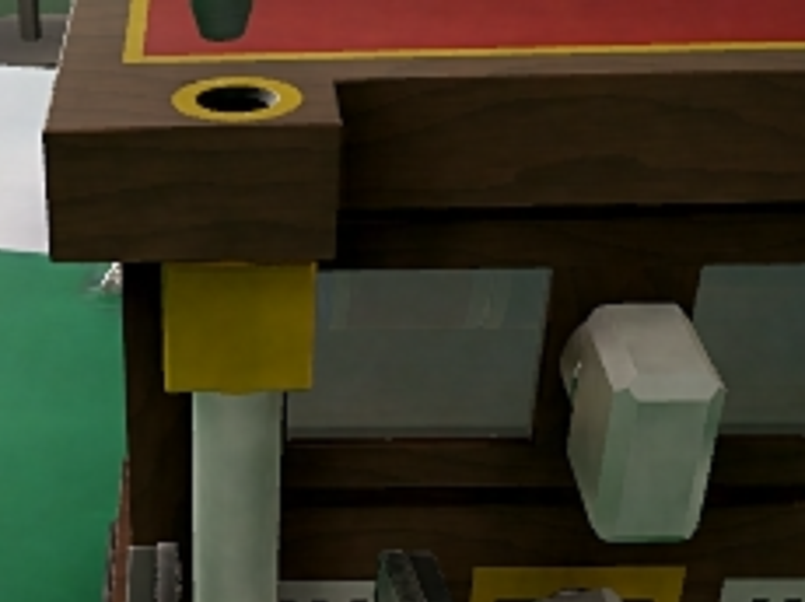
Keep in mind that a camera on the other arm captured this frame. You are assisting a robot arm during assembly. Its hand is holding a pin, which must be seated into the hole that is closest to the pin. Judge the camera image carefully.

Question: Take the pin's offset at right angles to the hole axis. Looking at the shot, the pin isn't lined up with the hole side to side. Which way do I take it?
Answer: Right
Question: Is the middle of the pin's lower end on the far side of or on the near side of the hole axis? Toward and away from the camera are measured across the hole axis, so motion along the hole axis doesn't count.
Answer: Near side
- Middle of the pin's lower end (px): x=222, y=38
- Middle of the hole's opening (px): x=236, y=98
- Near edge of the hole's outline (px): x=236, y=110
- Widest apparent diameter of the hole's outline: 72 px
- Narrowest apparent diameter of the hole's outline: 24 px
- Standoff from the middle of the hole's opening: 0.76 cm
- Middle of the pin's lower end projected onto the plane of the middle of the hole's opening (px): x=222, y=118
